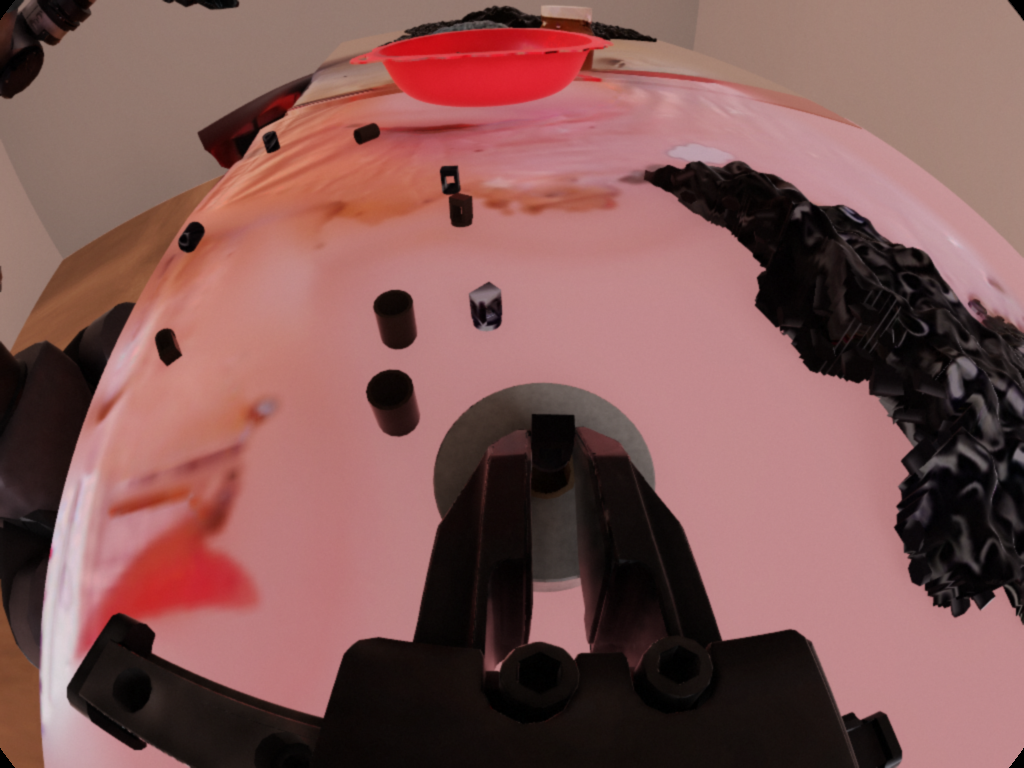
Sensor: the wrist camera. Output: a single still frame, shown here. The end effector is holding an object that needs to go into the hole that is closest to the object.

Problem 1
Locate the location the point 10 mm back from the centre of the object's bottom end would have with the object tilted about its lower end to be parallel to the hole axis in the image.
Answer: (551, 432)

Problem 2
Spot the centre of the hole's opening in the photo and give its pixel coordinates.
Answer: (545, 470)

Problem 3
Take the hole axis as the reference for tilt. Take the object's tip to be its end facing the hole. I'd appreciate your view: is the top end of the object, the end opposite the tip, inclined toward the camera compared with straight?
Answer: Yes

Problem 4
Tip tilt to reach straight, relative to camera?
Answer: 8° toward the camera.

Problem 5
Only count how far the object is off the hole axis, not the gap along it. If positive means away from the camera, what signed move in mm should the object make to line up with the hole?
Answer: -2.2 mm

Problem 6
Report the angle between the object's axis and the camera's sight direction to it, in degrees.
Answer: 21°

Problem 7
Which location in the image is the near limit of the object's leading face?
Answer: (546, 473)

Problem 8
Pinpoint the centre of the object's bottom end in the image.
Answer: (549, 452)

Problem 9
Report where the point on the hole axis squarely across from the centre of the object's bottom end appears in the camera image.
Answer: (546, 459)

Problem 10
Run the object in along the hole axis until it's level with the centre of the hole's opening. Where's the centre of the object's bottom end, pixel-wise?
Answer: (547, 463)

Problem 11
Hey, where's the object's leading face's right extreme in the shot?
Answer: (570, 454)

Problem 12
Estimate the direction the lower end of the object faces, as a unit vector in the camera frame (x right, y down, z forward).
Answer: [0.02, 0.49, 0.87]

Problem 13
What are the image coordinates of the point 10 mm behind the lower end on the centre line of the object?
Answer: (551, 438)
